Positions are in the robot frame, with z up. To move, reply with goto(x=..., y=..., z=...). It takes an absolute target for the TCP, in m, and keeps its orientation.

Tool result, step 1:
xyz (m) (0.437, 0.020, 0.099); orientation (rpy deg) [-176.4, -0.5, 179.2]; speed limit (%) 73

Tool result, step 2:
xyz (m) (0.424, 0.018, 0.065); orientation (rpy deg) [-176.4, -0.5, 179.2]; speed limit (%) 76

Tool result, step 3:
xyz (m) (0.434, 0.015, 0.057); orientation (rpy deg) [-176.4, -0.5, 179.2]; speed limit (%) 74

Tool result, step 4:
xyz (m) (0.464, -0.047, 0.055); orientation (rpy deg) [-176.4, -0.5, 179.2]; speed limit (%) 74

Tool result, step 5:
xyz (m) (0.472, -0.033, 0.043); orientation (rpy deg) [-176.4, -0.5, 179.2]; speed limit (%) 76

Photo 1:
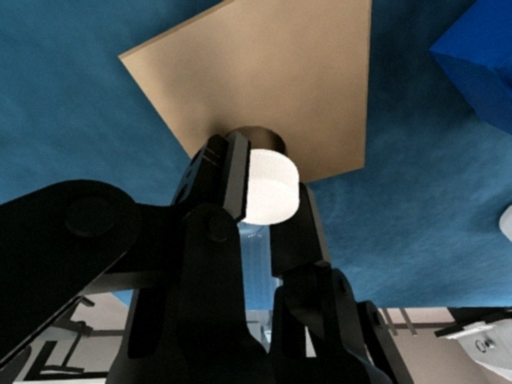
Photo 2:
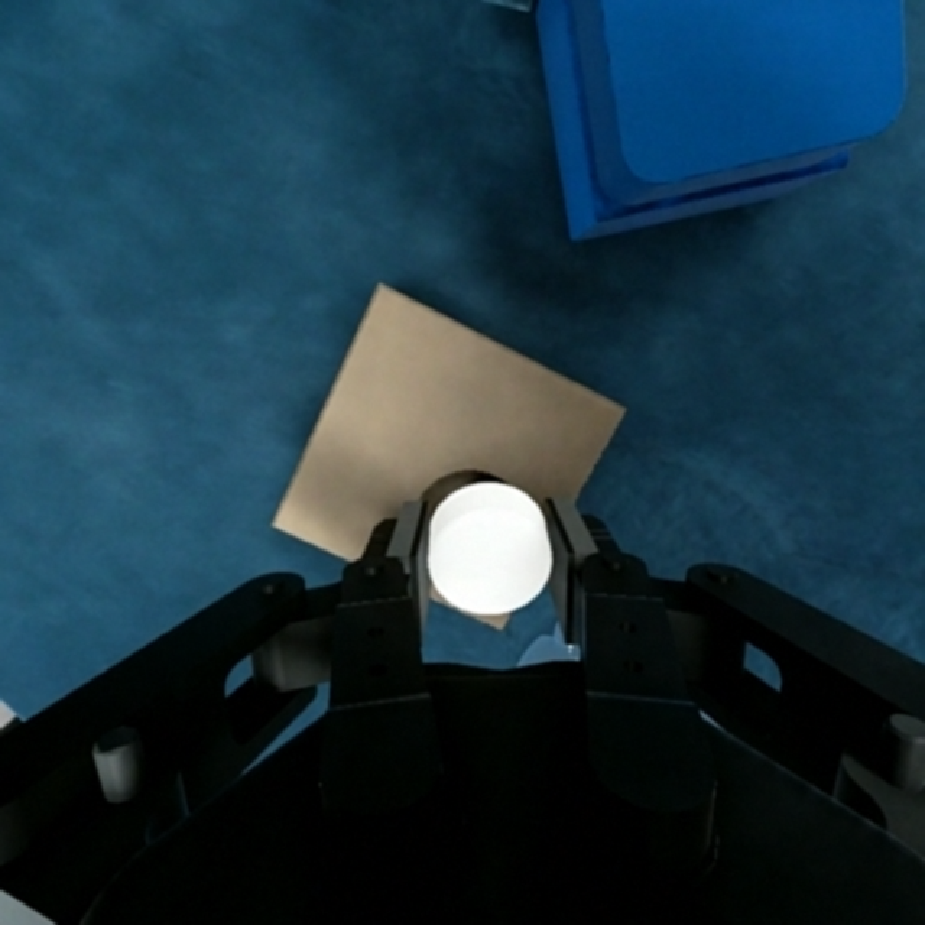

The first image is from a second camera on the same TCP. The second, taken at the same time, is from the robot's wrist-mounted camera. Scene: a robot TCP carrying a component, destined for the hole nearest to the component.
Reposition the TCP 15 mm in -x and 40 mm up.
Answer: goto(x=0.457, y=-0.033, z=0.083)
